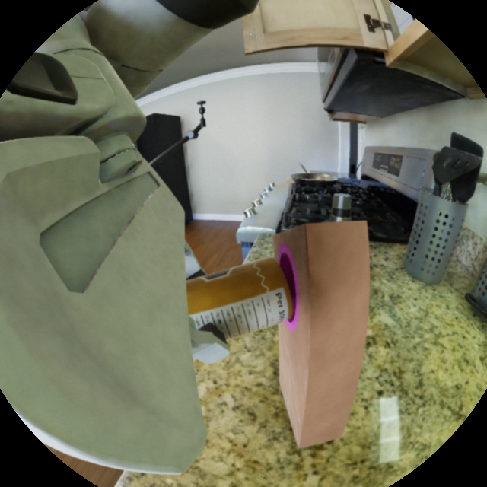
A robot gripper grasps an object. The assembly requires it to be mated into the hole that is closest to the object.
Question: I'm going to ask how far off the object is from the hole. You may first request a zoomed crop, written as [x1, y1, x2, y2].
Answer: [170, 230, 330, 390]
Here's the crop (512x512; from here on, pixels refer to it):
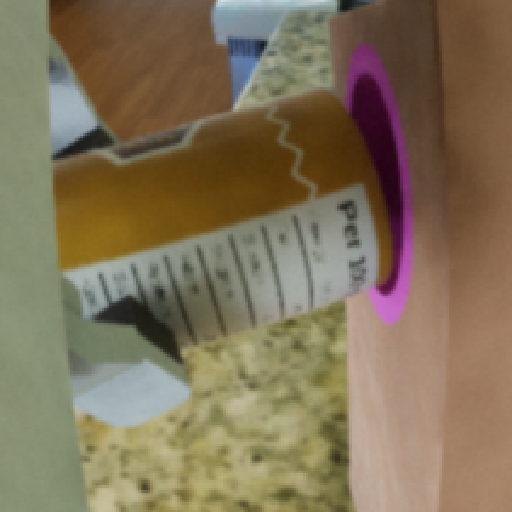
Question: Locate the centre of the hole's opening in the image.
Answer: (372, 184)
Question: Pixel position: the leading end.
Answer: (347, 185)
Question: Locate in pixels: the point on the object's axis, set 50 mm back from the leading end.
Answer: (135, 251)
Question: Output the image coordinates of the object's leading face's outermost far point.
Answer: (323, 190)
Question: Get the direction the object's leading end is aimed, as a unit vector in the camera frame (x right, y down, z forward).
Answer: [0.95, -0.26, 0.16]
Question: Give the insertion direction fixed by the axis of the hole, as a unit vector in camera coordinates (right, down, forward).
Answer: [1.00, -0.08, 0.01]
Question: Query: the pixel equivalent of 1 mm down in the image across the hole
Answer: 4.3
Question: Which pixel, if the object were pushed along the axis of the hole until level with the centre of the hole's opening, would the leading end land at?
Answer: (371, 183)
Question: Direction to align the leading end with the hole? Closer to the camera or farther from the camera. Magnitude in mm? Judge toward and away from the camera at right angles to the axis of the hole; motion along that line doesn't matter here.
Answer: Can't tell exactly from this view: somewhere between 10.0 mm closer and 2.0 mm farther. I'd look again from closer, or from another side.
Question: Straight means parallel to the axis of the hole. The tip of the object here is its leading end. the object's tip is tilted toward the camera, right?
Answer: no
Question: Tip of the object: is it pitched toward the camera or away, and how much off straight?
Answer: Away, 6°
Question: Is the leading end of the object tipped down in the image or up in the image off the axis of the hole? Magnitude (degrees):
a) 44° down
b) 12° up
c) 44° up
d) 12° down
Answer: b
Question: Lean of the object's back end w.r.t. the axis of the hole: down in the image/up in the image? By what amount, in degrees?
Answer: Down, 12°
